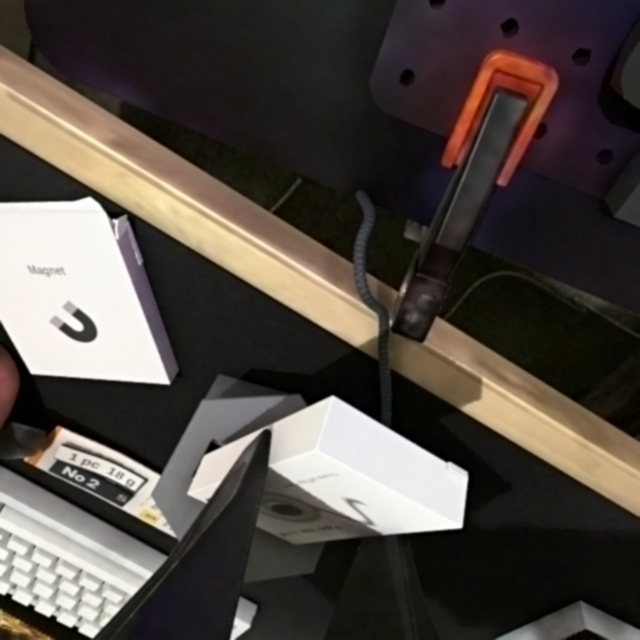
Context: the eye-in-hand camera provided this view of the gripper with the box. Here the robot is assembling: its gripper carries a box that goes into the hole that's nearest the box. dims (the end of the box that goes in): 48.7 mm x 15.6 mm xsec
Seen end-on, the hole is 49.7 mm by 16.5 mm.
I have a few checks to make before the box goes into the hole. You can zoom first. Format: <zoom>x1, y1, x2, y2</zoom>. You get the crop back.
<zoom>120, 300, 460, 640</zoom>
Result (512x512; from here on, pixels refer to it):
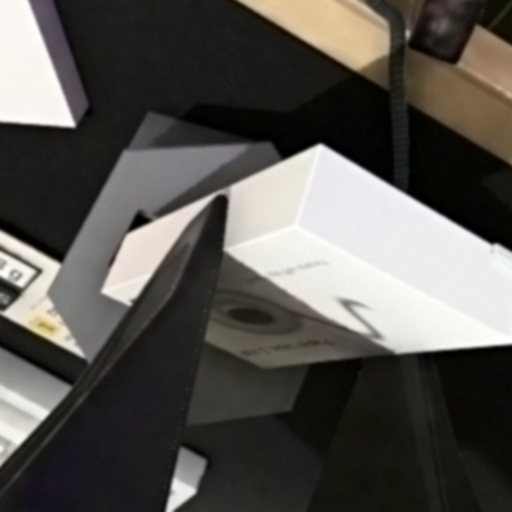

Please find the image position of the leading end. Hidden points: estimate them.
(195, 302)

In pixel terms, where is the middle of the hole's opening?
(206, 277)

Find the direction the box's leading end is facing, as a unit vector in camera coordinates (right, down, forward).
[-0.55, 0.38, 0.75]

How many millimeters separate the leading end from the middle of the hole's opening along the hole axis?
Hard to tell when looking along the axis: about 3 to 27 mm. A look from the side would settle it.

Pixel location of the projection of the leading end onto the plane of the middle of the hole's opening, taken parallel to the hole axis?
(192, 301)

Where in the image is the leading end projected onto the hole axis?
(210, 278)

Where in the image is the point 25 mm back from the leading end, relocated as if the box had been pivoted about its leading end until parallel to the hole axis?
(209, 309)

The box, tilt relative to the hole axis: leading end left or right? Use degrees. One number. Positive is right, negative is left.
-19.0

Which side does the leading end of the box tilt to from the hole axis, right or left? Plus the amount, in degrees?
19.0° left

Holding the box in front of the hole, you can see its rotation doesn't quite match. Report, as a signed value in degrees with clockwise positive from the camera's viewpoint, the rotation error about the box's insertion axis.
-1.9 degrees

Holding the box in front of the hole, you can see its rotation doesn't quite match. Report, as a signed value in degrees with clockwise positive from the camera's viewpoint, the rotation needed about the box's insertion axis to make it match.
+1.9 degrees

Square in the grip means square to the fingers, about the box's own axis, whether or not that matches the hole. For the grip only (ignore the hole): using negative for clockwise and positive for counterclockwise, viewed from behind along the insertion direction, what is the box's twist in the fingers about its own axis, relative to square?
2.0°

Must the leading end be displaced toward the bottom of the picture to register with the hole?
No

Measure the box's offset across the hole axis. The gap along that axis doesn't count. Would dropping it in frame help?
No

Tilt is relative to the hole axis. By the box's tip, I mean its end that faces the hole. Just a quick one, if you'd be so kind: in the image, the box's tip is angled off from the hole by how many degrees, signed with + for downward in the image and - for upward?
+9.1°

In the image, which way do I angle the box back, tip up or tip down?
Tip up

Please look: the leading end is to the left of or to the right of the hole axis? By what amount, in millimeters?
3.6 mm left

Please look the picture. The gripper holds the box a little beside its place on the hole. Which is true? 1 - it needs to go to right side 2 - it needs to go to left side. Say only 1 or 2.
1
